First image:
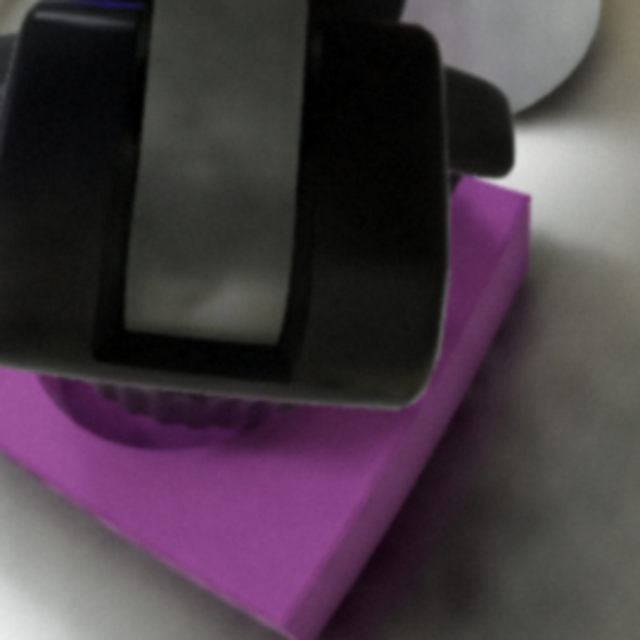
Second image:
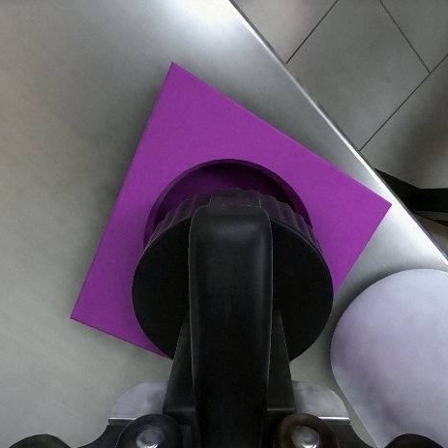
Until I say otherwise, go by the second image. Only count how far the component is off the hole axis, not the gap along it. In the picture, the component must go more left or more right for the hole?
More left

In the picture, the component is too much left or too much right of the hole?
Too much right

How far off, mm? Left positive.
-1 mm

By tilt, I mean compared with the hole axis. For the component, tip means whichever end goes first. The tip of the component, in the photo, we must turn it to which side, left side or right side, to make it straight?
left

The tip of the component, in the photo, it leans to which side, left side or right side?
right

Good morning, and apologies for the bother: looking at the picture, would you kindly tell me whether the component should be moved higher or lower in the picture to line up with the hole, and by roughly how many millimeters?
Higher, by 8 mm

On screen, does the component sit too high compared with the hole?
No

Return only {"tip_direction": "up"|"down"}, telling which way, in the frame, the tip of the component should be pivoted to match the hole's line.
{"tip_direction": "down"}
